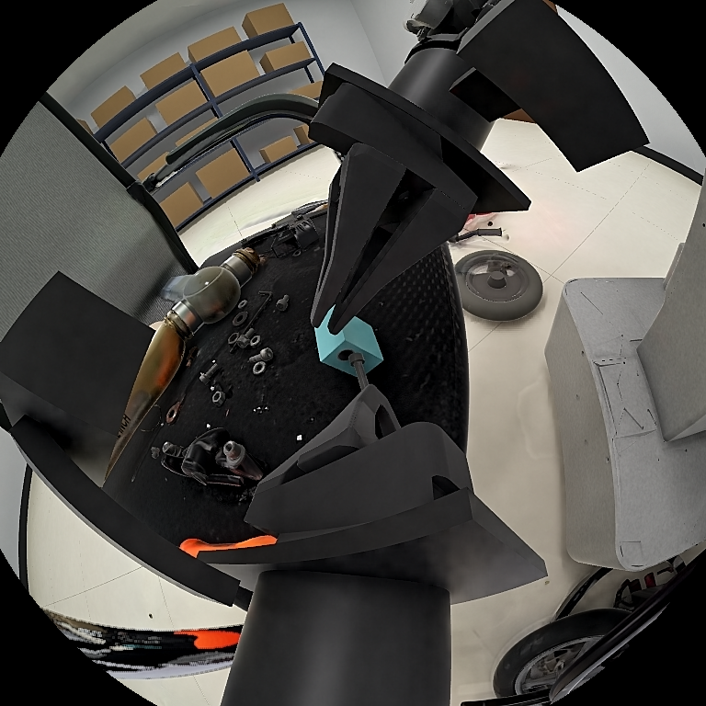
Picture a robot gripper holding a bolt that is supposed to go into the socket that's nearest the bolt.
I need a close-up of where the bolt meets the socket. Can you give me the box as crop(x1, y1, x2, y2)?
crop(310, 310, 410, 410)
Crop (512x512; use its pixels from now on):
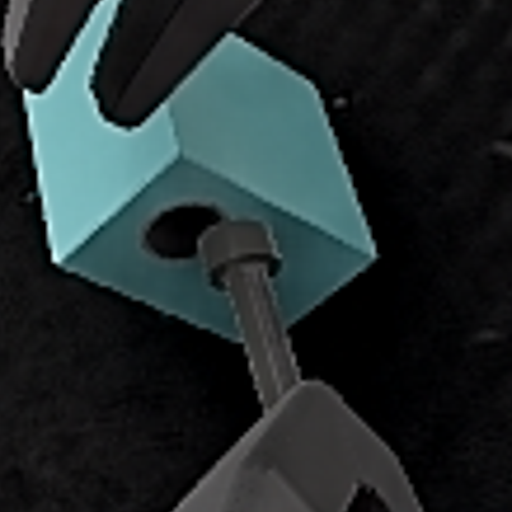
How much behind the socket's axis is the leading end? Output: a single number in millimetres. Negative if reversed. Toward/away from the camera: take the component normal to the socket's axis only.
0
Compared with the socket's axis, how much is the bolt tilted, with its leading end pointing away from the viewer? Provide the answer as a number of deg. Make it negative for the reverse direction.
-9
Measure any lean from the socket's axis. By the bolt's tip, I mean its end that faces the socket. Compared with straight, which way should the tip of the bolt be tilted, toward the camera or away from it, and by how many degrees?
Away from the camera, 9°
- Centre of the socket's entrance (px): (185, 232)
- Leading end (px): (232, 233)
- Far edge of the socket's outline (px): (192, 256)
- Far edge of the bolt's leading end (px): (237, 251)
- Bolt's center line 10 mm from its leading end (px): (255, 311)
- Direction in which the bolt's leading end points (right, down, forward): [-0.24, -0.82, 0.51]
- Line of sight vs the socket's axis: 50°
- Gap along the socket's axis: 2 mm
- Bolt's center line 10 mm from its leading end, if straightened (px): (252, 303)
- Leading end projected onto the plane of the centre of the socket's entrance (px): (228, 218)
